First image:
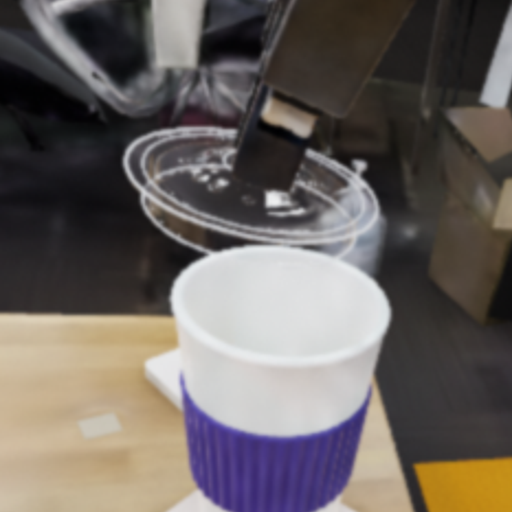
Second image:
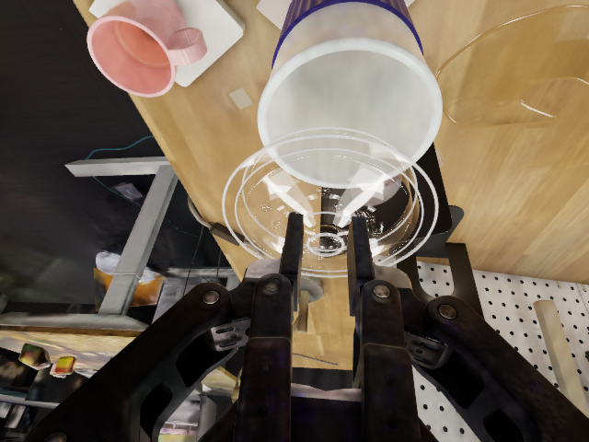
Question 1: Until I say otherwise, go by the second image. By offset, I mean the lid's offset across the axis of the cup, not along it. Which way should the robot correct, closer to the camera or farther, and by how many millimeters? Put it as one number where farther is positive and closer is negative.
-13.2 mm
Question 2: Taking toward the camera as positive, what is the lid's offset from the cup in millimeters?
-13.2 mm
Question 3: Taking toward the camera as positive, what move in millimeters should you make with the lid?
13.2 mm
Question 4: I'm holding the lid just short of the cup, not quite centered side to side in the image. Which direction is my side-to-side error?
Leftward.
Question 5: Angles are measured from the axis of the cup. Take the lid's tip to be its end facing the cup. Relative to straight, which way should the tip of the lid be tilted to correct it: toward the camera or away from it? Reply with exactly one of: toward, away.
toward
